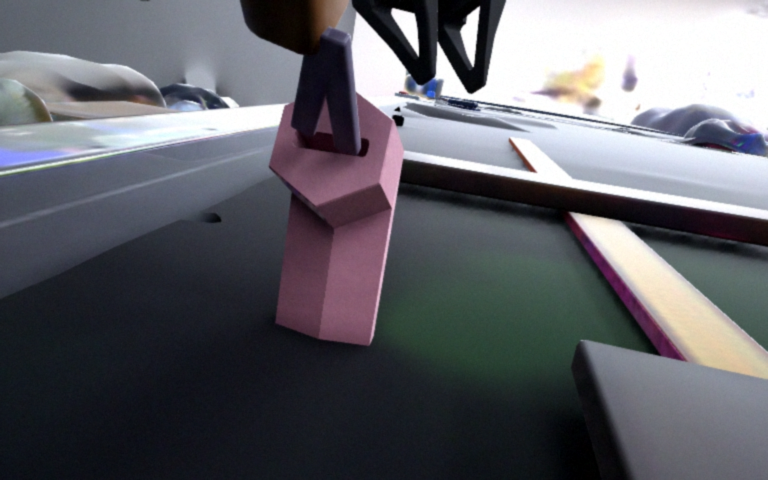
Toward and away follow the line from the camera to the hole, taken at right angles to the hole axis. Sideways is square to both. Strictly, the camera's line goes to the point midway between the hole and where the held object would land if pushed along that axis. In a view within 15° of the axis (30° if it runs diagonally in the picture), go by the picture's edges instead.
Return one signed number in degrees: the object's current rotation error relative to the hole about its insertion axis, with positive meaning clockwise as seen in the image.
11
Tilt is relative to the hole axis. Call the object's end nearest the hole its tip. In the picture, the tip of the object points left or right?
left
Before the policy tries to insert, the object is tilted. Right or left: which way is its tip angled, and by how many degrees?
Left, 12 degrees
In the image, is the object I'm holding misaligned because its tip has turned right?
No
